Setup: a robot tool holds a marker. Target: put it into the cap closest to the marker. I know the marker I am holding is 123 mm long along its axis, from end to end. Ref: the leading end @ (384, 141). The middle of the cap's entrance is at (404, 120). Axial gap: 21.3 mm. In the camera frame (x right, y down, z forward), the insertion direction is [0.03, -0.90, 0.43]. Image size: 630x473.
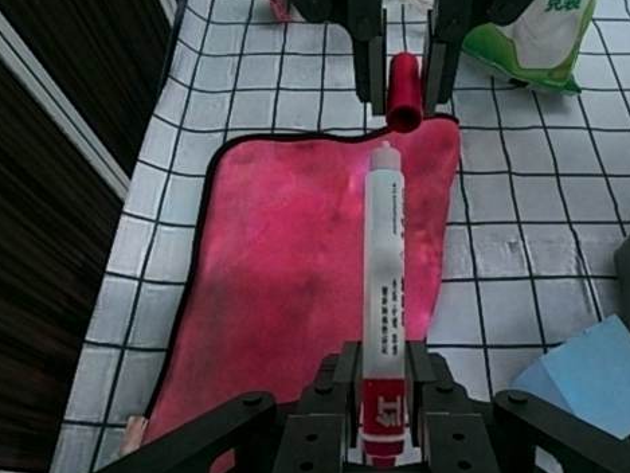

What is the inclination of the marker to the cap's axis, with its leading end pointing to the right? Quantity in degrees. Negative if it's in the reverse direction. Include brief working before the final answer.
Leading end at (384, 141)
50 mm back along its center line: (384, 263)
If it were straight, that would be at (382, 248)
The difference has a component of 1.5 px to the right
At about 2.75 px/mm, that's 1.5 / 2.75 = 0.5 mm
Its rear end leans asin(0.5 / 50) = 1° that way, so its leading end points to the left
Final answer: -1

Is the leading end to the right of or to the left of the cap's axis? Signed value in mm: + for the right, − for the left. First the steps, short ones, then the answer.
Leading end at (384, 141), cap at (404, 120)
Gap along the axis ≈ 21.3 mm
Pushed straight in, it lands at (385, 103)
Its miss has a component of 18.5 px to the left
Scale that way ≈ 2.33 px/mm
Offset = 18.5 / 2.33 = 7.9 mm
Final answer: -7.9

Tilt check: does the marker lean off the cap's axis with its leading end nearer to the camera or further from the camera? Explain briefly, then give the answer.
If it were straight, the marker would be seen about 45° from end-on
It's seen about 60° from end-on
Its rear end leans 60 - 45 = 15° further from the camera, so its leading end points nearer to the camera
Final answer: Nearer

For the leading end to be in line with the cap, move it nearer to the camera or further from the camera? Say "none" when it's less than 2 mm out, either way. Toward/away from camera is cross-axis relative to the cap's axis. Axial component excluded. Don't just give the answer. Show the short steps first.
Leading end at (384, 141), cap at (404, 120)
Gap along the axis ≈ 21.3 mm
Pushed straight in, it lands at (385, 103)
Its miss has a component of 16.5 px nearer to the camera
Scale that way ≈ 1.91 px/mm
Offset = 16.5 / 1.91 = 8.6 mm
Final answer: Further

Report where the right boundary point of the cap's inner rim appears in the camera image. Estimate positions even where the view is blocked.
(419, 119)

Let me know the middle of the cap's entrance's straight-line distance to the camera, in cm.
20.1 cm

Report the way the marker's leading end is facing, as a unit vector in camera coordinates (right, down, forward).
[0.01, -0.98, 0.17]

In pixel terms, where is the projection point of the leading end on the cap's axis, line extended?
(404, 157)

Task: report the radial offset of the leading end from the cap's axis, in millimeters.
11.7 mm
